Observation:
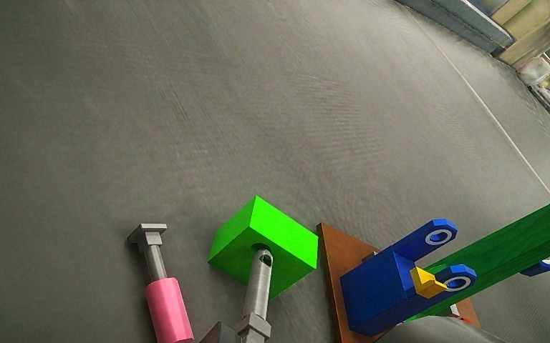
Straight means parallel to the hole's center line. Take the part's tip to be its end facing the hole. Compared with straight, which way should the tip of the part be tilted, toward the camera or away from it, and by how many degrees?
Toward the camera, 9°
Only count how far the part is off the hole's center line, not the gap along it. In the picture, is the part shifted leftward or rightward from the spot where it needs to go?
It's shifted rightward.
